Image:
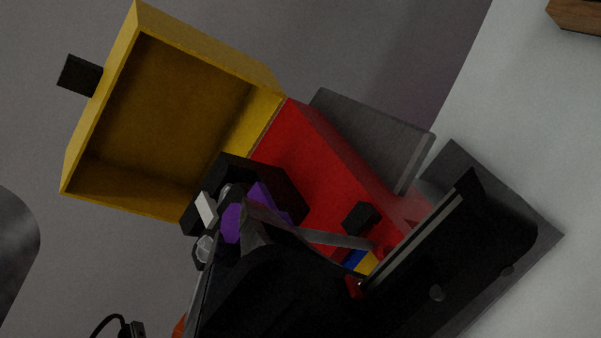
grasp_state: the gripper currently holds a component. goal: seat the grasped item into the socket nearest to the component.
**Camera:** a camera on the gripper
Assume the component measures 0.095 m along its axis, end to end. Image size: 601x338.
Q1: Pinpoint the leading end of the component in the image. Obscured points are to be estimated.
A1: [375, 245]

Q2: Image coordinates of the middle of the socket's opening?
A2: [386, 251]

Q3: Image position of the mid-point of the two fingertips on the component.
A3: [244, 212]

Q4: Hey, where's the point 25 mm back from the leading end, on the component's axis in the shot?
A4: [345, 241]

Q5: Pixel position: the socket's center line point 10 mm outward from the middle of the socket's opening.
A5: [374, 250]

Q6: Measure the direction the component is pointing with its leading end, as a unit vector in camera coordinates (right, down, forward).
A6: [0.71, 0.21, 0.68]

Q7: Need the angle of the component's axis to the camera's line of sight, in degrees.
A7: 36

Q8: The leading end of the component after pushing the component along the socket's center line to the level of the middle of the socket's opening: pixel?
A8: [376, 246]

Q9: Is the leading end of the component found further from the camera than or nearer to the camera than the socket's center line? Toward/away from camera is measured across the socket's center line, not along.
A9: further

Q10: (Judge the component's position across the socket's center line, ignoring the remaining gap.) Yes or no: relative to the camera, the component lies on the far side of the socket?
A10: Yes

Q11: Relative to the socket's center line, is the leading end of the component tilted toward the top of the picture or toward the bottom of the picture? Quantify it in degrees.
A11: 0 deg

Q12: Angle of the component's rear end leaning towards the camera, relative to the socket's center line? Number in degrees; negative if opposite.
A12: 1
